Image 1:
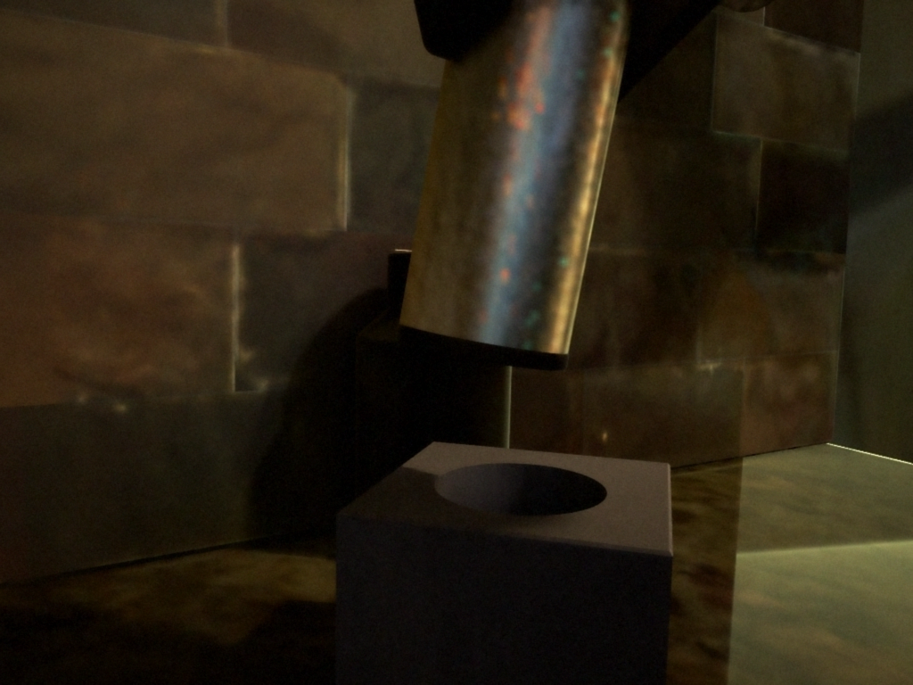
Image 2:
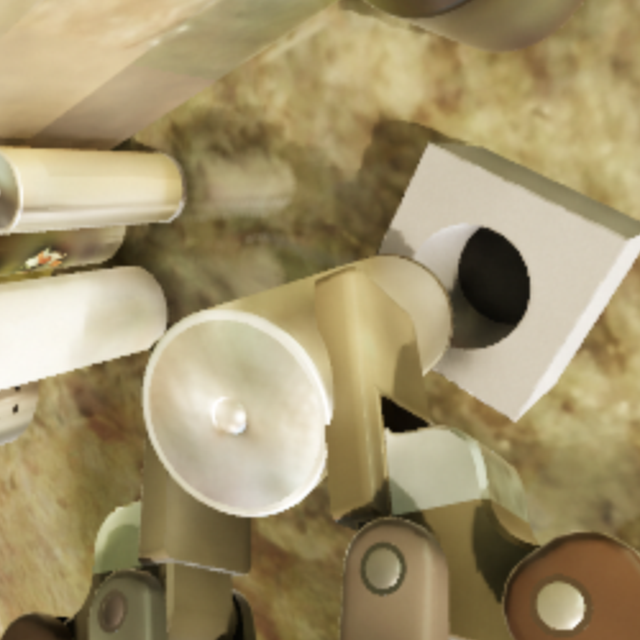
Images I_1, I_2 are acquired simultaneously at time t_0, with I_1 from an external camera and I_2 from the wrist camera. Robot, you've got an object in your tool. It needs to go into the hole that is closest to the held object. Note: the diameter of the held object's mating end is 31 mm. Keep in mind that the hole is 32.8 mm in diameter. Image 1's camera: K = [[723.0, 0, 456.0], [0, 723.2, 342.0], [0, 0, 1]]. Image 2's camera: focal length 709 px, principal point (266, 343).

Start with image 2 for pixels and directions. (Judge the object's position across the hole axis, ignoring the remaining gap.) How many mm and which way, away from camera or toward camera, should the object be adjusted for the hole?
10.4 mm toward the camera.
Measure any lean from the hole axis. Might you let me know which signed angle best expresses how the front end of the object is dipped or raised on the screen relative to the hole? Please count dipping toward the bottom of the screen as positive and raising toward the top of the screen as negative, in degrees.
-3°
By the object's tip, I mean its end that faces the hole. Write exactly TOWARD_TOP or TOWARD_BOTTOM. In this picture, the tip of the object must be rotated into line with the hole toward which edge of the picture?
TOWARD_BOTTOM
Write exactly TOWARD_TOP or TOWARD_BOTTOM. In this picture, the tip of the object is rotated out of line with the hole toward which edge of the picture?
TOWARD_TOP
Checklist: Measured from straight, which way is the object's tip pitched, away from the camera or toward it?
The tip is pitched 8° away from the camera.
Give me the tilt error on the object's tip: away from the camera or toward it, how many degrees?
Away from the camera, 8°
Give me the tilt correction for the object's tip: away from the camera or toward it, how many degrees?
Toward the camera, 8°
